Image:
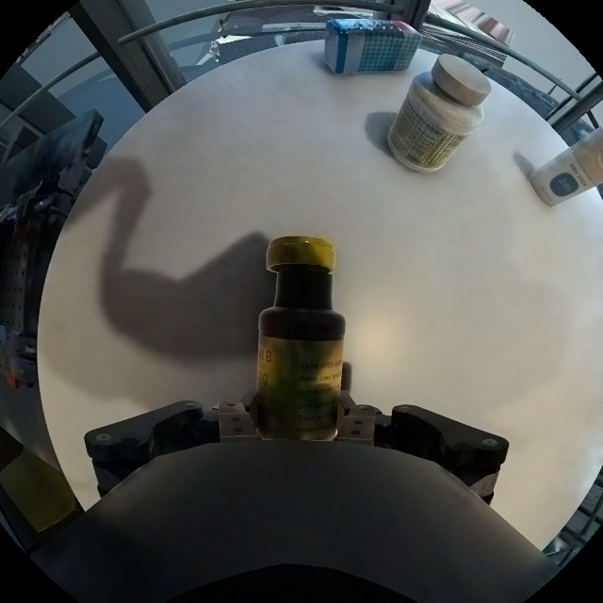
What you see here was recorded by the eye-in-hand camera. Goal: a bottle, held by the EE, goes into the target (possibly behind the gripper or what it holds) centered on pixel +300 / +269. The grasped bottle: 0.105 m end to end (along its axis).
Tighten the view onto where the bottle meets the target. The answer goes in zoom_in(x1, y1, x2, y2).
zoom_in(160, 200, 470, 510)
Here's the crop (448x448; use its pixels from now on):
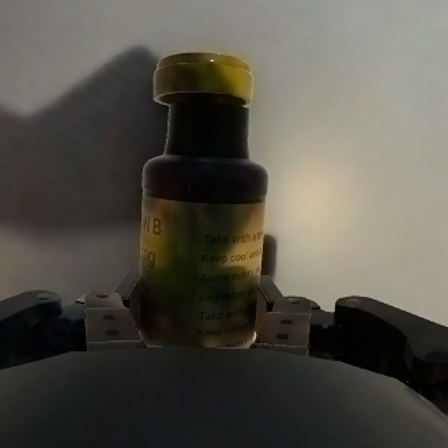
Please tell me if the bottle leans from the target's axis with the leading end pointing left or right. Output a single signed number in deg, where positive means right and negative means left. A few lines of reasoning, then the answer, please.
Leading end at (209, 108)
50 mm back along its center line: (202, 233)
If it were straight, that would be at (204, 234)
The difference has a component of 2.0 px left
At about 2.52 px/mm, that's 2.0 / 2.52 = 0.8 mm
Its back end leans asin(0.8 / 50) = 1° that way, so its leading end points right
=> 1
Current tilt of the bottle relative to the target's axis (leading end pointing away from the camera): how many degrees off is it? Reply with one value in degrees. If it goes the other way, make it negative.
-1
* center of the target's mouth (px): (202, 101)
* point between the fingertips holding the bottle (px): (198, 295)
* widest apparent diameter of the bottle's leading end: 81 px
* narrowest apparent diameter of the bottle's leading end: 12 px
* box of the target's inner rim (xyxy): [159, 92, 246, 108]
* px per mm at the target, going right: 2.4
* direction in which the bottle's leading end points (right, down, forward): [0.06, -1.00, 0.04]
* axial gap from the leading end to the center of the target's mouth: 3.7 mm
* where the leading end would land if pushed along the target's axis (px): (209, 99)
